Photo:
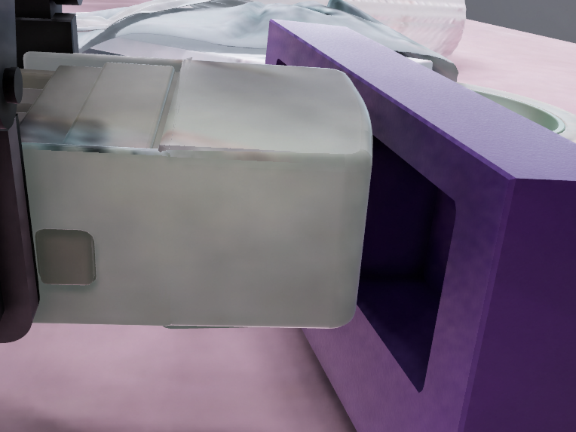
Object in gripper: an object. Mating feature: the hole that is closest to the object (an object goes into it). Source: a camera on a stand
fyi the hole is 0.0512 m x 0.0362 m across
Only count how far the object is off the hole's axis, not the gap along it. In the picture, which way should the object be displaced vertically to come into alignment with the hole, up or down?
Down
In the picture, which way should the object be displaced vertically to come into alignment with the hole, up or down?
Down
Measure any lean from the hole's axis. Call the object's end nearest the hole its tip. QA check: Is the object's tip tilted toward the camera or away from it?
The tip is tilted 12° toward the camera.
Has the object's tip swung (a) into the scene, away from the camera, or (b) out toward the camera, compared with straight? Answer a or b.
b
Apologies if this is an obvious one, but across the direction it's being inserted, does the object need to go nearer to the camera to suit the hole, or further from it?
nearer
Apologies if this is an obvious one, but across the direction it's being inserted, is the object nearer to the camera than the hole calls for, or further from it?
further
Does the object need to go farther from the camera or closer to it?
Closer to the camera, by 1.8 mm.
